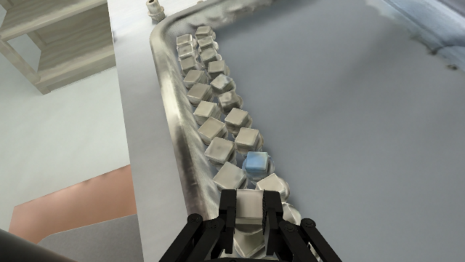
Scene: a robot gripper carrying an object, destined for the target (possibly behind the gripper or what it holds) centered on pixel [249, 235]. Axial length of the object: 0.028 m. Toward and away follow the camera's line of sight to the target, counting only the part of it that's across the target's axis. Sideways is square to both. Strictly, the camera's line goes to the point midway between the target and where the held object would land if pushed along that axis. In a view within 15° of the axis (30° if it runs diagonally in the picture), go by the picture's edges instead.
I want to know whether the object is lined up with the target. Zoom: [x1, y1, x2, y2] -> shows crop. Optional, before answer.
[190, 152, 300, 262]
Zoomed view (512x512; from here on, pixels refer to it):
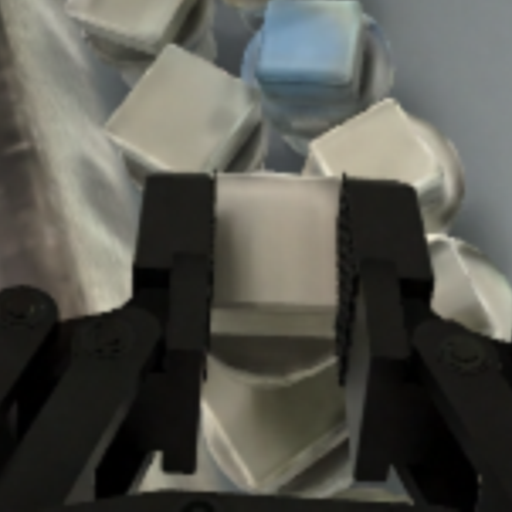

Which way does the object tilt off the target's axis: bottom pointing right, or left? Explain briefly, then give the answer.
Bottom at x=263, y=319
20 mm back along its center line: x=270, y=264
If it were straight, that would be at x=235, y=261
The difference has a component of 30.0 px right
At about 7.88 px/mm, that's 30.0 / 7.88 = 3.8 mm
Its top leans asin(3.8 / 20) = 11° that way, so its bottom points left
=> left

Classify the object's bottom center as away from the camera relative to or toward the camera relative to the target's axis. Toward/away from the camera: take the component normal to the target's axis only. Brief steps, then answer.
Bottom at x=263, y=319, target at x=275, y=387
Gap along the axis ≈ 15.1 mm
Pushed straight on, it lands at x=281, y=358
Its miss has a component of 22.7 px away from the camera
Scale that way ≈ 6.71 px/mm
Offset = 22.7 / 6.71 = 3.4 mm
=> away

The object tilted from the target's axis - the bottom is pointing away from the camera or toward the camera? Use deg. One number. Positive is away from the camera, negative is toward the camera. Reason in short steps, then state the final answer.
Bottom at x=263, y=319
20 mm back along its center line: x=270, y=264
If it were straight, that would be at x=235, y=261
The difference has a component of 17.2 px toward the camera
At about 7.32 px/mm, that's 17.2 / 7.32 = 2.3 mm
Its top leans asin(2.3 / 20) = 7° that way, so its bottom points away from the camera
=> 7

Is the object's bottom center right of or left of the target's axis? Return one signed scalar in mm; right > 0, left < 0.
2.7

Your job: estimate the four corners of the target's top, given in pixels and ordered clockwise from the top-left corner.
x=178, y=370, x=294, y=289, x=377, y=403, x=254, y=493

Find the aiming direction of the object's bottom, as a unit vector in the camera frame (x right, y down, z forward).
[-0.01, 0.60, 0.80]

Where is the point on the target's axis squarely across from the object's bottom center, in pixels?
x=256, y=350
